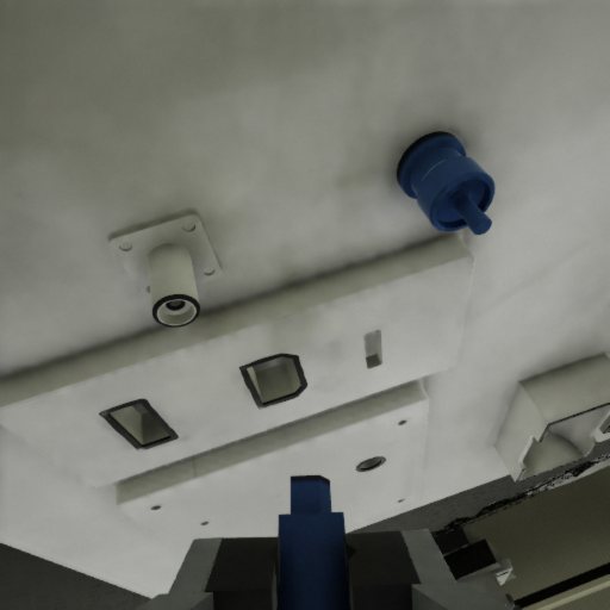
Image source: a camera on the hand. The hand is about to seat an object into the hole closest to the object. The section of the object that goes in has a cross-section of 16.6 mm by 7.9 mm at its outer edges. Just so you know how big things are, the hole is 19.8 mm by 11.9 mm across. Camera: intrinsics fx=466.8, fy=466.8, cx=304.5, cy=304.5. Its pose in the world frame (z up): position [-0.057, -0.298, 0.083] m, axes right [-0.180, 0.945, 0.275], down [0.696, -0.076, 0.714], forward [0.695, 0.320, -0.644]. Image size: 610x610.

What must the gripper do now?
Swing the object's rear end 14° to the right and 10° further from the camera, pivoting on its leading end. Twist it 8° anticlockwise, as seen from its rear end. Shift the object 0.45 cm further from the camera. Then guide it straight in.

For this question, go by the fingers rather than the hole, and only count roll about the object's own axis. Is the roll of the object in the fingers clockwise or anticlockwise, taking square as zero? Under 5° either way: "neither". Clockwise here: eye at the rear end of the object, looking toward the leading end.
neither

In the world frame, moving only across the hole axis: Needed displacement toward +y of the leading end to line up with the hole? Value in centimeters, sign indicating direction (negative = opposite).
0.10

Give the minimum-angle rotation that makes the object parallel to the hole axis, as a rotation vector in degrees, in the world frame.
[-16, 5, 0]

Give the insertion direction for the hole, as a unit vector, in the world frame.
[0.00, 0.00, -1.00]

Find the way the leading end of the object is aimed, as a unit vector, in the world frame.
[0.09, 0.27, -0.96]
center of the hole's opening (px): [276, 380]
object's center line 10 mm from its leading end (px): [312, 544]
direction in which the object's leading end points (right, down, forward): [-0.02, -0.64, 0.77]
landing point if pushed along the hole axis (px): [275, 371]
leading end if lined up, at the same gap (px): [311, 503]
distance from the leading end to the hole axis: 0.45 cm
